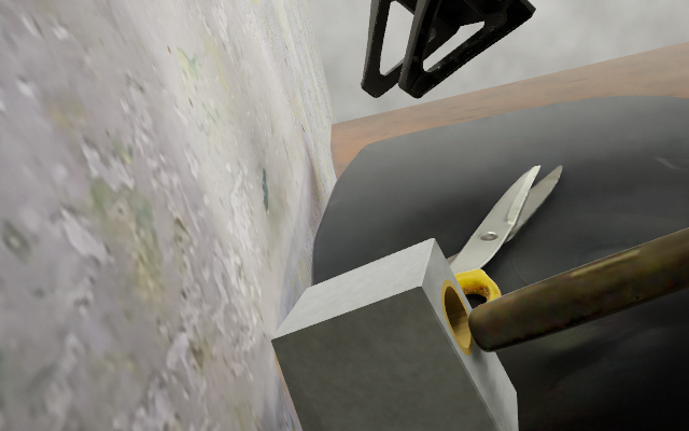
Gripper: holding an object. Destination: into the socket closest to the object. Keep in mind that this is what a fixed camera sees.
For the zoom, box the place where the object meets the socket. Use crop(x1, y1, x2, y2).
crop(359, 101, 689, 431)
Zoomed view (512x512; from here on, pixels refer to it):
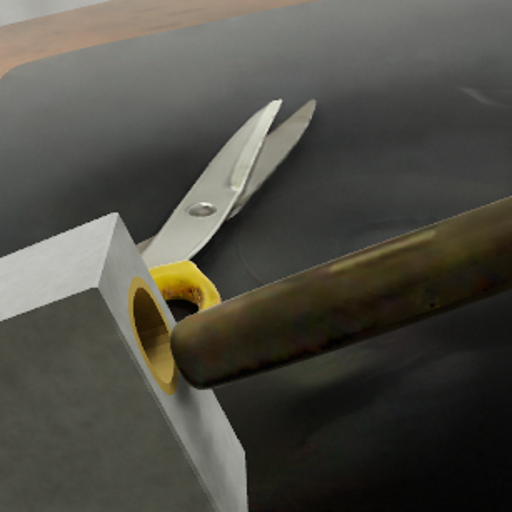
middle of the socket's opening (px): x=153, y=333
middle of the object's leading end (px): x=180, y=359
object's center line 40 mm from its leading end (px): x=435, y=268
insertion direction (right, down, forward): [-0.83, 0.38, 0.40]
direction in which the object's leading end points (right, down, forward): [-0.80, 0.42, 0.43]
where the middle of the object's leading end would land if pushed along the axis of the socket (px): x=169, y=362
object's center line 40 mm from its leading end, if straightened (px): x=440, y=278

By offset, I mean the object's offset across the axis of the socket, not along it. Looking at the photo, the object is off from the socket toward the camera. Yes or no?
No

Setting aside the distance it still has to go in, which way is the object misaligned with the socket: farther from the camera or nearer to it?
Farther

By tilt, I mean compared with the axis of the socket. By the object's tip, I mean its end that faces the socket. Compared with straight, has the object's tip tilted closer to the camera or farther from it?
Farther from the camera.

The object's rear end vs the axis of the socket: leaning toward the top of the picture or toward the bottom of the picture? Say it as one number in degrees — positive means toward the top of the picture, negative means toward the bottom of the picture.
2

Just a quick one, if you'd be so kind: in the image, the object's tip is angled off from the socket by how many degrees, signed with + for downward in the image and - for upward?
+2°
